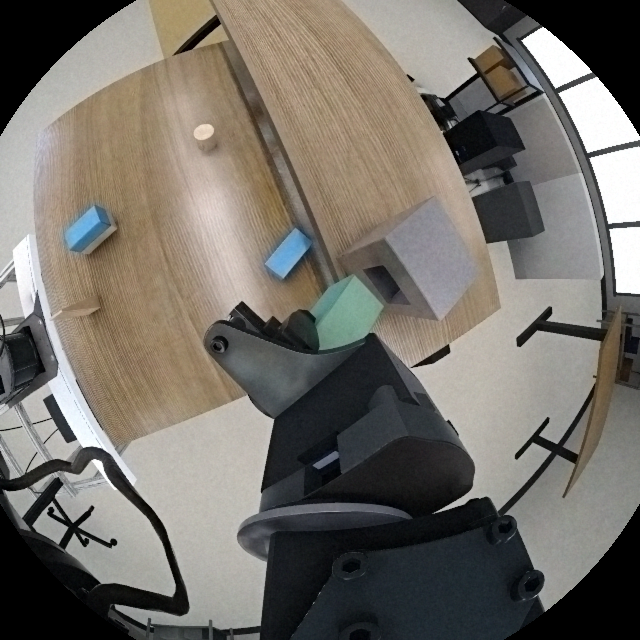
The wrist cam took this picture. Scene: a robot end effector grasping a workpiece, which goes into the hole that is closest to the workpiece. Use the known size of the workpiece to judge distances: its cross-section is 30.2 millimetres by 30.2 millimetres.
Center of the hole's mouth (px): (385, 286)
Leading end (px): (355, 295)
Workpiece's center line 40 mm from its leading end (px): (325, 341)
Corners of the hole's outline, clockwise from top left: (362, 269), (383, 264), (411, 305), (387, 303)
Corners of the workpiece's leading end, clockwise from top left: (328, 286), (354, 272), (385, 306), (357, 315)
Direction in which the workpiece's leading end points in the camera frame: [0.52, -0.72, 0.46]
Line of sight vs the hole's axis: 67 degrees
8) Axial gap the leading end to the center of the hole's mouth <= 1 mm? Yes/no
No
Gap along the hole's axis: 20.3 mm
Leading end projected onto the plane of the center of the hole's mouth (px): (376, 277)
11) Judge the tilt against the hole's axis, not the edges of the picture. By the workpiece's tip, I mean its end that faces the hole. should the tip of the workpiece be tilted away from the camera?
no
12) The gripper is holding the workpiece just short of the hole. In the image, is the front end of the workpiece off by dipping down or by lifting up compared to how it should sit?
up
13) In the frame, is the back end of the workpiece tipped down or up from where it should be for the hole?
down
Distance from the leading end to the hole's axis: 8.9 mm
